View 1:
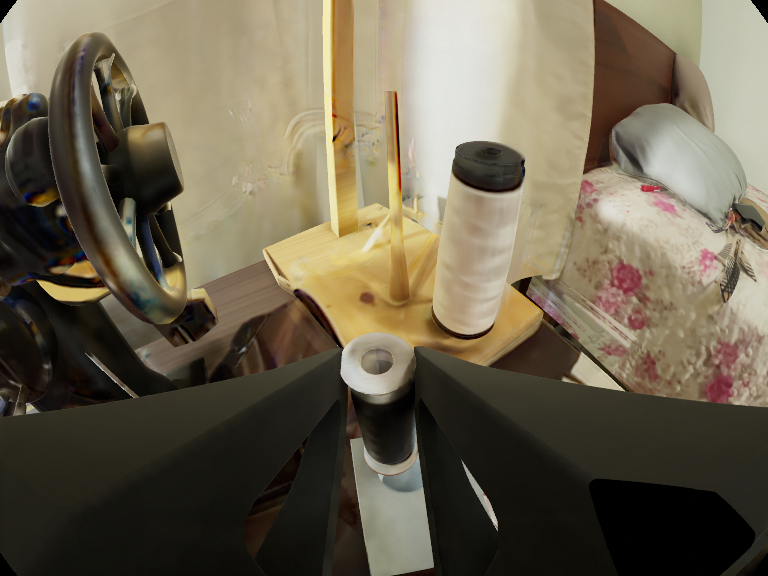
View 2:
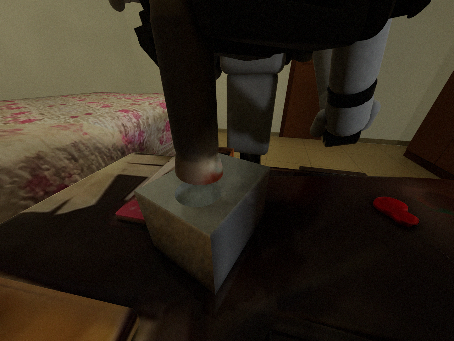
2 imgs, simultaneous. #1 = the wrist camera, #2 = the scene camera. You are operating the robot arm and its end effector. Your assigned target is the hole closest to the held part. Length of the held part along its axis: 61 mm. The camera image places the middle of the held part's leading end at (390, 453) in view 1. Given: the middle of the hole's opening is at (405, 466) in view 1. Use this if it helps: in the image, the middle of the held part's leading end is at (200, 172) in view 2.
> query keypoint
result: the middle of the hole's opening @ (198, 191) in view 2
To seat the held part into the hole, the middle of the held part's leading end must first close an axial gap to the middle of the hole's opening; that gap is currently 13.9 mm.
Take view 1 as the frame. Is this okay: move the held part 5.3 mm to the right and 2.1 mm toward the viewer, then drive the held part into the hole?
Yes. It's already straight, so go ahead.
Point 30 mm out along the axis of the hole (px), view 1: (404, 440)
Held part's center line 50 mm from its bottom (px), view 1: (378, 387)
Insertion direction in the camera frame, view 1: [0.07, 0.76, 0.64]
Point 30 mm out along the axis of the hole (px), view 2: (191, 133)
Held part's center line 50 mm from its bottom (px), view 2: (186, 19)
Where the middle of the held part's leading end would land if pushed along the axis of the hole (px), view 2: (202, 197)
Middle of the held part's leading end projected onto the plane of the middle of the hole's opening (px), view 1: (392, 463)
